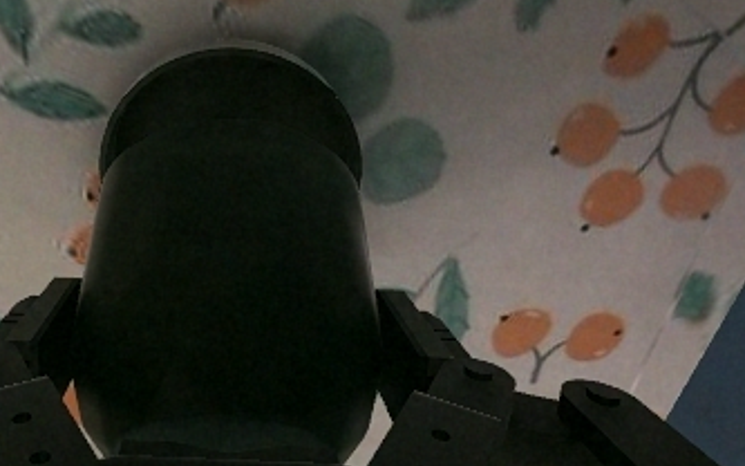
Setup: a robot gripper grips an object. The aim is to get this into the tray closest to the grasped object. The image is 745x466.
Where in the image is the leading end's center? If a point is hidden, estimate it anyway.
(228, 221)
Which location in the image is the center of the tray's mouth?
(229, 177)
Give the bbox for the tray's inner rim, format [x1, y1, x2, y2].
[105, 56, 355, 278]
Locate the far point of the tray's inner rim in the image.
(228, 279)
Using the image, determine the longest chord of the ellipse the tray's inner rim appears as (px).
251 px
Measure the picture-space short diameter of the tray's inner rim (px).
219 px
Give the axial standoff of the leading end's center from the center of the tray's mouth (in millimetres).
19.5 mm
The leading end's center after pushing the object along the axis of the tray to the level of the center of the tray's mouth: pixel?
(229, 189)
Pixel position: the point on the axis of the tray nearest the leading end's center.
(229, 208)
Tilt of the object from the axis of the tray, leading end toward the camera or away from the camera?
Toward
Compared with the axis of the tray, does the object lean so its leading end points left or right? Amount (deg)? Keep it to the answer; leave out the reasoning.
Right, 0.4°
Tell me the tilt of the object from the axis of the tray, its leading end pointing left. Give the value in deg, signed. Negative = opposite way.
-0.4
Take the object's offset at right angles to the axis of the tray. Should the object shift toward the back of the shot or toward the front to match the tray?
Toward the front
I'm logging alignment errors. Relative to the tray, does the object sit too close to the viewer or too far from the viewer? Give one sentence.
It sits too far from the viewer.
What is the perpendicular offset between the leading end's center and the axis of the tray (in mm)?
4.5 mm
